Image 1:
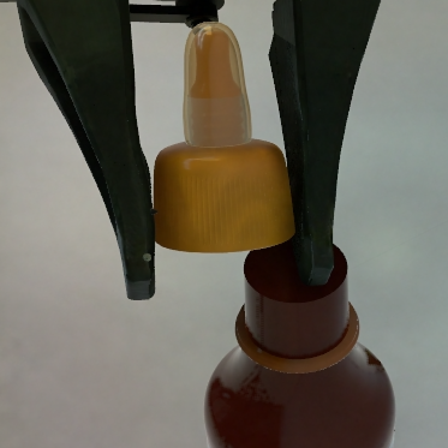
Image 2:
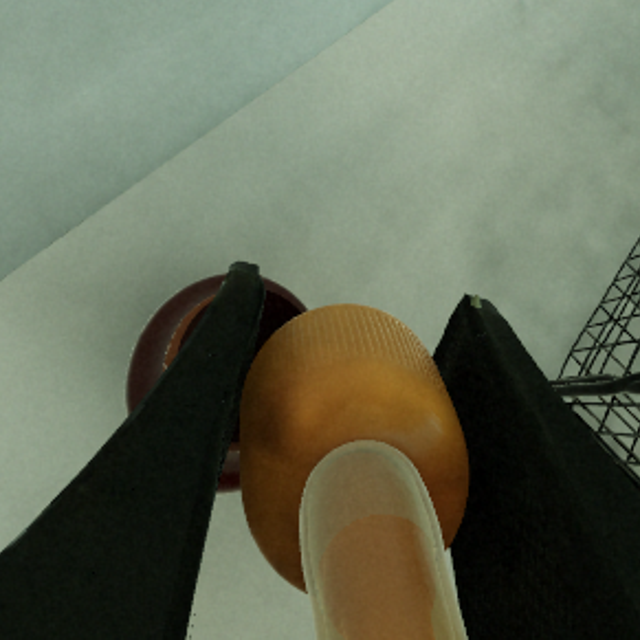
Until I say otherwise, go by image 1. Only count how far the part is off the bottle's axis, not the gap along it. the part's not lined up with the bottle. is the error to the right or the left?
to the left
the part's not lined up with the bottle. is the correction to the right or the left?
to the right
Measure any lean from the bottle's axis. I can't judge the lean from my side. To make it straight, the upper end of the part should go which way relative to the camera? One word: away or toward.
toward
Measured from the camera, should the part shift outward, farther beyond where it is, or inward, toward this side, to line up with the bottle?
Inward
